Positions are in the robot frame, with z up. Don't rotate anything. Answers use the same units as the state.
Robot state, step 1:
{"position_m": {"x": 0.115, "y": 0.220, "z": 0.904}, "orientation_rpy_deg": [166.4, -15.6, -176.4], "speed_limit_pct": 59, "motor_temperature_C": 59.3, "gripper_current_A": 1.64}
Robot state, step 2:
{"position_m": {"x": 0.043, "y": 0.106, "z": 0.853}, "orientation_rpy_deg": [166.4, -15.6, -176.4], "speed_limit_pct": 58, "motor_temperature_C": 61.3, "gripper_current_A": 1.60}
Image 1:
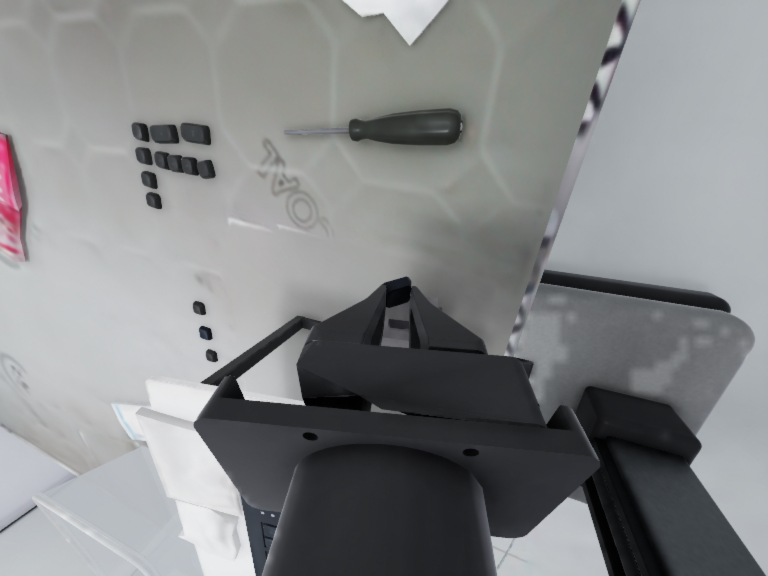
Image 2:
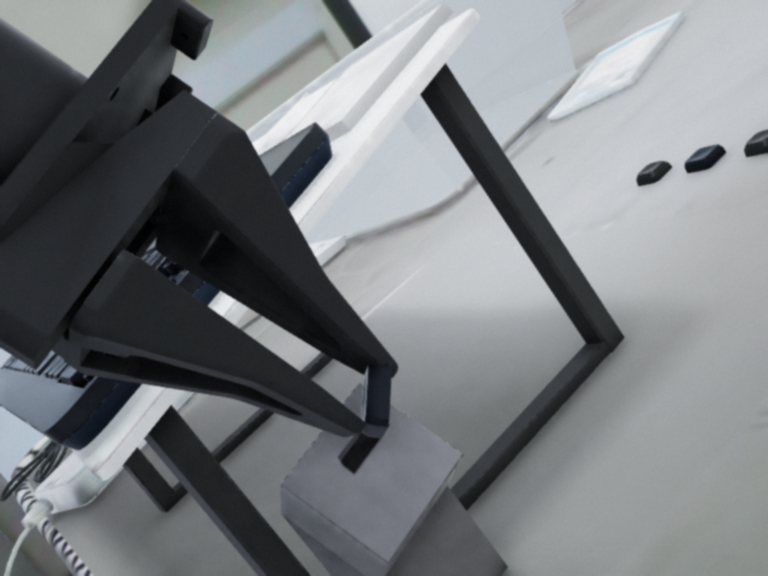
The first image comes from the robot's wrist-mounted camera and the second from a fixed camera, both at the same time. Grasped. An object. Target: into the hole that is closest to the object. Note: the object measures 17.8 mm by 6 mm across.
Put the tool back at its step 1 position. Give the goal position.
{"x": 0.115, "y": 0.220, "z": 0.904}
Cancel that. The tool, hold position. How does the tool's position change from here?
{"x": 0.000, "y": 0.000, "z": 0.000}
